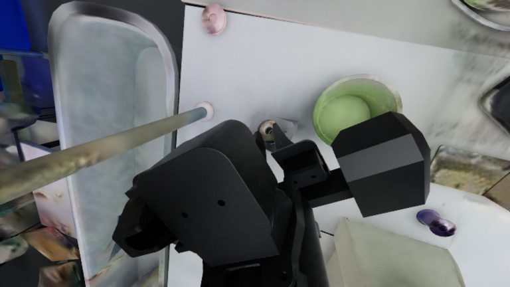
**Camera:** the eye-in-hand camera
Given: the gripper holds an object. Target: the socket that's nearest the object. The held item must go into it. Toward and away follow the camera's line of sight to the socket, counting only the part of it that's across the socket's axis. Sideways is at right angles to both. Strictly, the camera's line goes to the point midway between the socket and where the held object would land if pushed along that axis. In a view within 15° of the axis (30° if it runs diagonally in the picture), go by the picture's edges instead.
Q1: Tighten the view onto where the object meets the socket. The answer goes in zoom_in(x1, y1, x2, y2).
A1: zoom_in(210, 80, 310, 180)
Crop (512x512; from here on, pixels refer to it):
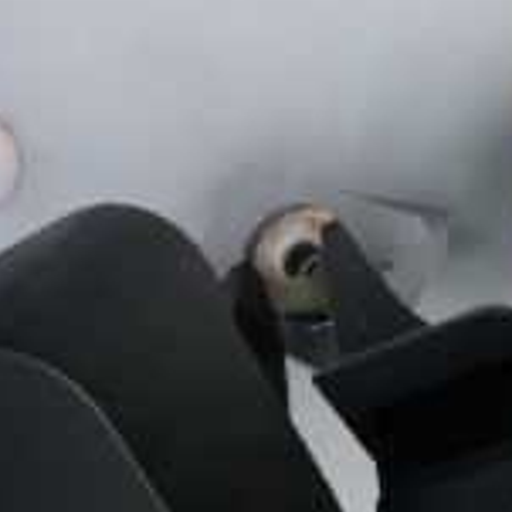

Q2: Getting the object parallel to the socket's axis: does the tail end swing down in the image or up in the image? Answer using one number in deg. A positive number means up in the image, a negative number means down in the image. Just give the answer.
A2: +4

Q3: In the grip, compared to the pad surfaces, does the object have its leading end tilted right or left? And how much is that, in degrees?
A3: Right, 3°

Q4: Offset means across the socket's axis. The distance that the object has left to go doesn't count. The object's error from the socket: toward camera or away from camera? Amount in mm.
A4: Toward camera, 15.0 mm.

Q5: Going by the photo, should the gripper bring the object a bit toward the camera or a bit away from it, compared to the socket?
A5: A bit away from the camera, 15.0 mm.

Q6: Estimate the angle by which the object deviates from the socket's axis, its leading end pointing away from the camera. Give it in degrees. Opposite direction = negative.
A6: +6

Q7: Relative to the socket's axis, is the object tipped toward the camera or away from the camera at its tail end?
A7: Toward
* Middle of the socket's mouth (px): [286, 251]
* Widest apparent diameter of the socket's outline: 106 px
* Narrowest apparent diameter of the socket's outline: 80 px
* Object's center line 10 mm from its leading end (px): [299, 264]
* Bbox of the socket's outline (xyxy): [241, 203, 334, 299]
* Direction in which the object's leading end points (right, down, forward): [0.52, 0.24, 0.82]
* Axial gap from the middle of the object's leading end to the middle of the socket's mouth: 3.3 mm
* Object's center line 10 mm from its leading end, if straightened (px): [298, 259]
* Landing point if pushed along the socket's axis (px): [327, 283]
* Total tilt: 7°
